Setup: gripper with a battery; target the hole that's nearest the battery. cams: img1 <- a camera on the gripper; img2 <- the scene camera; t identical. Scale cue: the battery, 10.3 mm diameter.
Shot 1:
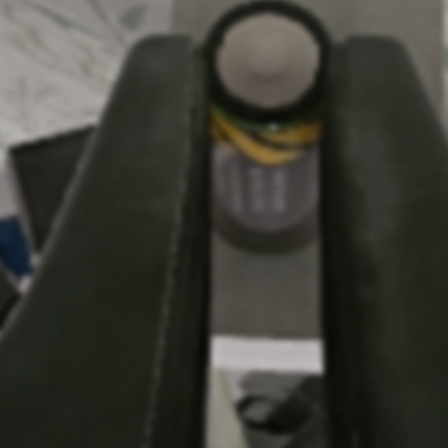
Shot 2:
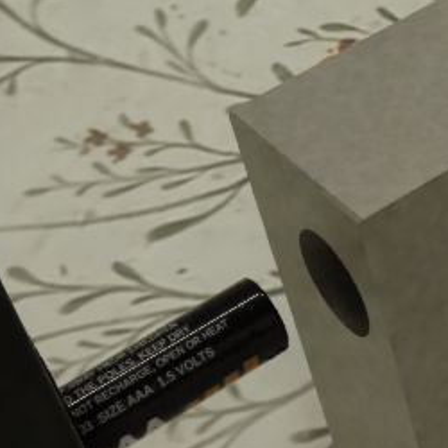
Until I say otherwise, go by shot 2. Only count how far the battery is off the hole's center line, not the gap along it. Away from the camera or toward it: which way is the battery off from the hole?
toward
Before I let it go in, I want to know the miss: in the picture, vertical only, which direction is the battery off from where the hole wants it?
Up
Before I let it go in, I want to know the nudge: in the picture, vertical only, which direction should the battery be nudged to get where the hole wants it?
Down
